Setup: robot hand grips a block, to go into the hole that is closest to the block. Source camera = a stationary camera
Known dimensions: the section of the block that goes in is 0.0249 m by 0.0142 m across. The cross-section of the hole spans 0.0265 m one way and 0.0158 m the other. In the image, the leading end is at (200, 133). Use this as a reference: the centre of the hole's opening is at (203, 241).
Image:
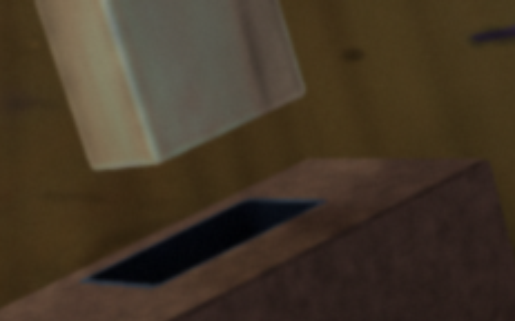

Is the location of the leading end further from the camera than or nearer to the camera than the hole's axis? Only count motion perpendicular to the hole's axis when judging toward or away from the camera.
nearer
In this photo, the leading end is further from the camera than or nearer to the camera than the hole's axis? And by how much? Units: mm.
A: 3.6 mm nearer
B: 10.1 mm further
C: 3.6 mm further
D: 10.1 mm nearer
A
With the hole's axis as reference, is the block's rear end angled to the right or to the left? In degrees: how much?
left, 1°
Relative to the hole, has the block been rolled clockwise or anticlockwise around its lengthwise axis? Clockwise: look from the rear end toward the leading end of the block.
anticlockwise
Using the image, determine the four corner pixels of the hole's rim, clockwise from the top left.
(86, 278), (244, 201), (320, 203), (157, 284)
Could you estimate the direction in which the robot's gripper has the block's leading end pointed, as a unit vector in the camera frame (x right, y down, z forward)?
[0.32, 0.91, 0.27]
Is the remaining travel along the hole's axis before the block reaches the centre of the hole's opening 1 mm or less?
no
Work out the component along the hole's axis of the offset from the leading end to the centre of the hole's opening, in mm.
13.9 mm
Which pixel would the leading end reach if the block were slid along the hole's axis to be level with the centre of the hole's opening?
(231, 239)
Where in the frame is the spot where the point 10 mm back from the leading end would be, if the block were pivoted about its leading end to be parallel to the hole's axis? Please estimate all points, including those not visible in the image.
(176, 55)
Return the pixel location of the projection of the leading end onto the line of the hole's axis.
(171, 136)
